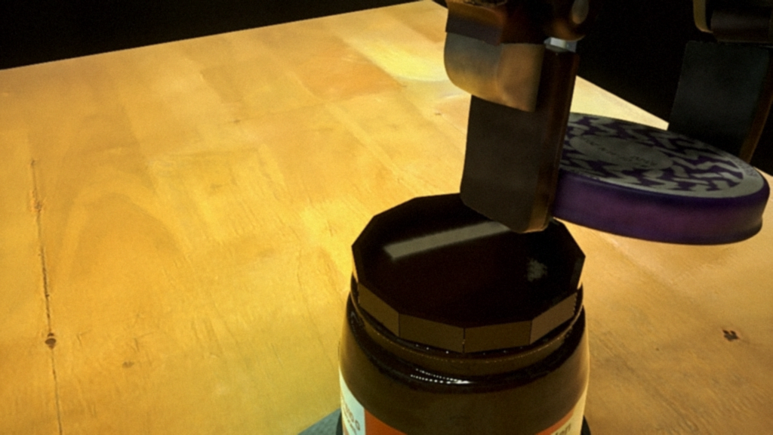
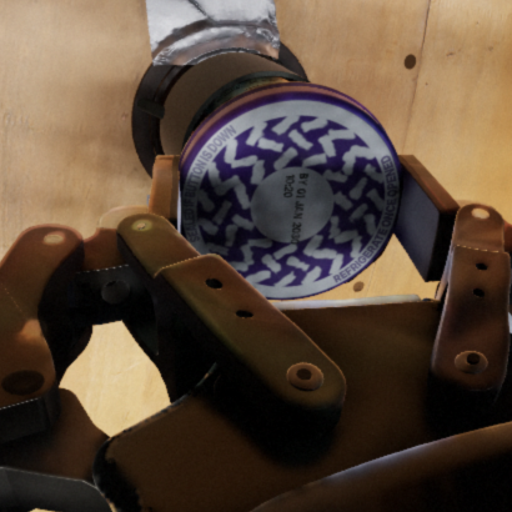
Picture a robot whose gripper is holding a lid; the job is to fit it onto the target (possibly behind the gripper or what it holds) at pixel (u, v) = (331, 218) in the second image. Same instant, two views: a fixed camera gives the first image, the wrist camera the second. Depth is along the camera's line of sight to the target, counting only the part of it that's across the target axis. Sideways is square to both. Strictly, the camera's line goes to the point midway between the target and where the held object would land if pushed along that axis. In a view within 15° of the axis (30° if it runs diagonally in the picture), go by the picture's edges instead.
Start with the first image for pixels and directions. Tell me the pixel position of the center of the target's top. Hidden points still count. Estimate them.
[466, 250]

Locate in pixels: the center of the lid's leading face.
[610, 186]

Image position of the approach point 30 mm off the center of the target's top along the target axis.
[471, 147]

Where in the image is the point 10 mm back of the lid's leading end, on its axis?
[621, 146]

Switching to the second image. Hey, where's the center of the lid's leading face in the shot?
[288, 192]

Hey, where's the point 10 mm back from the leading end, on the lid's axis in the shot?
[293, 208]

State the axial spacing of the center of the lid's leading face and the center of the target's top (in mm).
21 mm

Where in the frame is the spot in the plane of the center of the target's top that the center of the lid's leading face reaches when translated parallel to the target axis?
[264, 169]

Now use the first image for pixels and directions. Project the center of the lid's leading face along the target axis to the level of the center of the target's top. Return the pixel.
[599, 255]

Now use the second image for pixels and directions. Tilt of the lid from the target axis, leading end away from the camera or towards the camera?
Away

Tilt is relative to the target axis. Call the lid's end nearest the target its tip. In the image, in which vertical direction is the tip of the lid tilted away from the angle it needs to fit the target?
Up

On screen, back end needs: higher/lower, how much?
Higher, 12°

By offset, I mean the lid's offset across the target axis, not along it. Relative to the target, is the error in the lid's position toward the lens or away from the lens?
Toward the lens

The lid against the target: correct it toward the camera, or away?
away

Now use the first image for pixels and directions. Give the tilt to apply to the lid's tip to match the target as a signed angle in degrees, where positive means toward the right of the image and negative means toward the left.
+7°
